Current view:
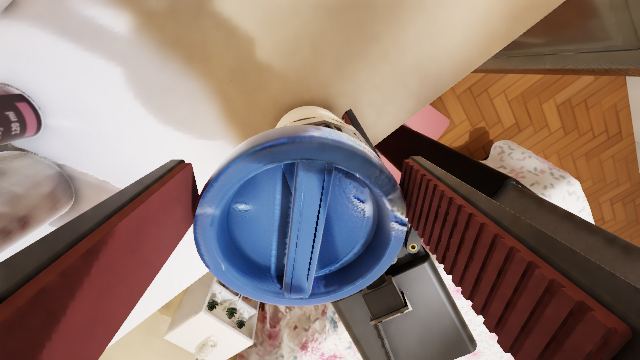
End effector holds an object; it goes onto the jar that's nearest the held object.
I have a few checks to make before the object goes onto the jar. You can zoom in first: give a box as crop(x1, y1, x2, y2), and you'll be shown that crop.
crop(90, 40, 400, 350)
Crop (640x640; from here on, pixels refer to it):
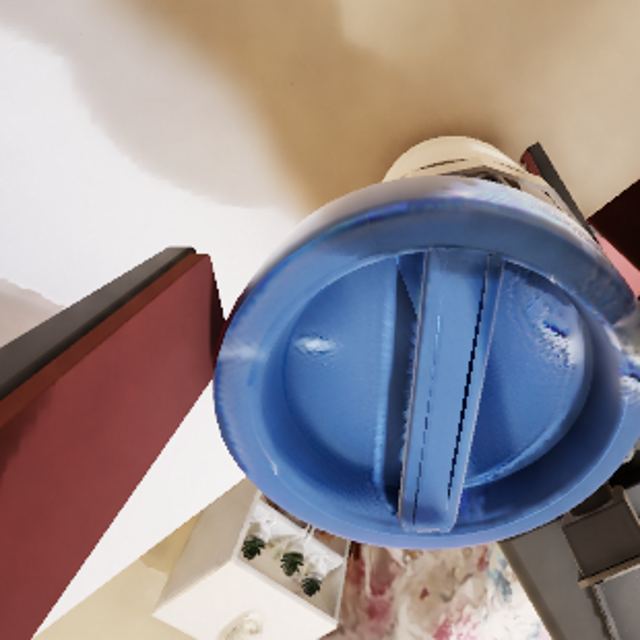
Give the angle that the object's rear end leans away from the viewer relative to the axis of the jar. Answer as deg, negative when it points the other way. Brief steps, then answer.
If it were straight, the object would be seen about 33° from end-on
It's seen about 37° from end-on
Its rear end leans 37 - 33 = 4° away from the viewer, so its leading end points toward the viewer
=> 4
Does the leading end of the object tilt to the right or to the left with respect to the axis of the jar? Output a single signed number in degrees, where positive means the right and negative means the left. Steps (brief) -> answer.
Leading end at (442, 362)
10 mm back along its center line: (443, 391)
If it were straight, that would be at (443, 388)
The difference has a component of 0.4 px to the left
At about 4.77 px/mm, that's 0.4 / 4.77 = 0.1 mm
Its rear end leans asin(0.1 / 10) = 1° that way, so its leading end points to the right
=> 1
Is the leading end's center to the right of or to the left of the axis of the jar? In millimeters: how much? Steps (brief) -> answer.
Leading end at (442, 362), jar at (472, 297)
Gap along the axis ≈ 34.9 mm
Pushed straight on, it lands at (438, 296)
Its miss has a component of 33.4 px to the left
Scale that way ≈ 3.37 px/mm
Offset = 33.4 / 3.37 = 9.9 mm
=> Left, 9.9 mm
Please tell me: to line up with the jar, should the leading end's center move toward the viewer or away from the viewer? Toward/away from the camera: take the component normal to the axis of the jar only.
Away
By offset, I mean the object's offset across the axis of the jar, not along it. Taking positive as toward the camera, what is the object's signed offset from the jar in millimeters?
+1.8 mm
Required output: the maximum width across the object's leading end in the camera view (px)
387 px
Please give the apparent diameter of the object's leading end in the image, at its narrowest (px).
317 px
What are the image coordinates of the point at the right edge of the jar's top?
(600, 281)
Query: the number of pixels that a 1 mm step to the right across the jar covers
3.4
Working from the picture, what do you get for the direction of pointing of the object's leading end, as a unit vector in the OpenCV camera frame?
[-0.09, -0.47, 0.88]
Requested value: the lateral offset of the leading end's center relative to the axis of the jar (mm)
10.1 mm
